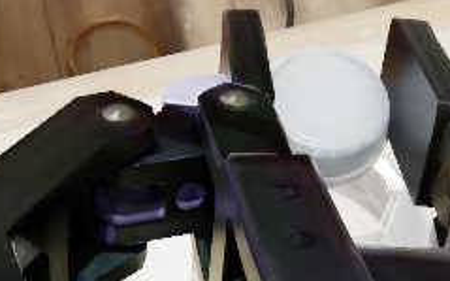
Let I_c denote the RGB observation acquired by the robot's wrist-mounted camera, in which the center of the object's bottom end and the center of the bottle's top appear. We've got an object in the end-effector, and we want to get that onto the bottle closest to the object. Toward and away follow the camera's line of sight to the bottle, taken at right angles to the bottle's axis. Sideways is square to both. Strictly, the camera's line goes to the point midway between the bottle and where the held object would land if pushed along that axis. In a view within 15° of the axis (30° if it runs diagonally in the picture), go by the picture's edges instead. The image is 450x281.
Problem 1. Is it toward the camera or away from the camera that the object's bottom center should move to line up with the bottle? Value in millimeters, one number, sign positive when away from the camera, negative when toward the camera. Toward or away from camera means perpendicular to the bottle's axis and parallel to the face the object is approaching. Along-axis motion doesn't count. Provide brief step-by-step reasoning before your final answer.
Bottom at [314, 125], bottle at [340, 189]
Gap along the axis ≈ 4.2 mm
Pushed straight on, it lands at [312, 133]
Its miss has a component of 43.2 px away from the camera
Scale that way ≈ 4.38 px/mm
Offset = 43.2 / 4.38 = 9.9 mm
So: -9.9
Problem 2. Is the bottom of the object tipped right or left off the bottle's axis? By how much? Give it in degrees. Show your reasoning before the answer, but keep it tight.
Bottom at [314, 125]
10 mm back along its center line: [323, 100]
If it were straight, that would be at [320, 105]
The difference has a component of 1.2 px right
At about 5.11 px/mm, that's 1.2 / 5.11 = 0.2 mm
Its top leans asin(0.2 / 10) = 1° that way, so its bottom points left
So: 1° left
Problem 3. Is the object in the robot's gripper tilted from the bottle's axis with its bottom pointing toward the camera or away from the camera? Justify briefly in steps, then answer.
If it were straight, the object would be seen about 24° from end-on
It's seen about 32° from end-on
Its top leans 32 - 24 = 8° away from the camera, so its bottom points toward the camera
So: Toward
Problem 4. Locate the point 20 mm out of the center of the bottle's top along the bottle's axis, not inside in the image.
[355, 153]
